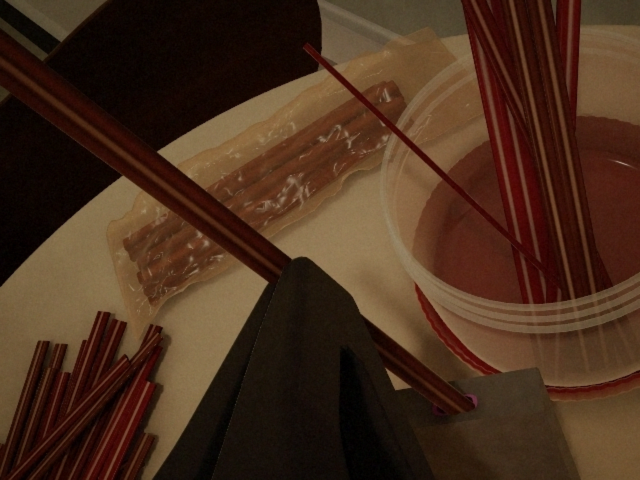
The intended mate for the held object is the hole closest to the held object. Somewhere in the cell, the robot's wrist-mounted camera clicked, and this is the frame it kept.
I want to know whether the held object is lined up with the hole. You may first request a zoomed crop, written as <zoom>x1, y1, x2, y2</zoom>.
<zoom>340, 300, 500, 460</zoom>
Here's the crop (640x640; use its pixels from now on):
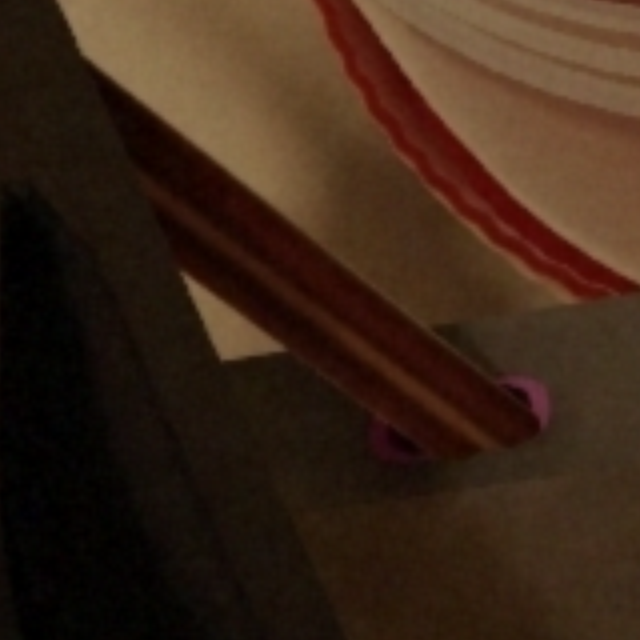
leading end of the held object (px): (486, 436)
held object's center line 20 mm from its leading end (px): (292, 289)
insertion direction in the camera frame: [0.40, 0.69, 0.60]
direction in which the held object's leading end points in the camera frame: [0.58, 0.49, 0.65]
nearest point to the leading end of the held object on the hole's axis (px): (451, 406)
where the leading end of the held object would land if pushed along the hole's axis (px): (492, 449)
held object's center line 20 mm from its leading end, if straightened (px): (364, 202)
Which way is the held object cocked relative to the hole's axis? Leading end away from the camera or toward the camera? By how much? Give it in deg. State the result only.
6 degrees away
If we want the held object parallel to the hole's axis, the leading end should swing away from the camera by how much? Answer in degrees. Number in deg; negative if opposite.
-6
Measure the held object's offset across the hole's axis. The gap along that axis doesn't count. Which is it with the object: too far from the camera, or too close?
Too close to the camera, 2.6 mm.
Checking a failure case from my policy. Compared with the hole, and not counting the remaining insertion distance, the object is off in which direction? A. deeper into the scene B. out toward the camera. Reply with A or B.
B
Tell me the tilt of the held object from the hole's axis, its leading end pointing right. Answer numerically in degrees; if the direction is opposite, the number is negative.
14
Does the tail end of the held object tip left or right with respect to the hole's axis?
left
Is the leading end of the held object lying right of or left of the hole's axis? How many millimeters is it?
0.9 mm right
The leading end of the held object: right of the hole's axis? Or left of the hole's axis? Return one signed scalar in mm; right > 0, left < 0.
0.9
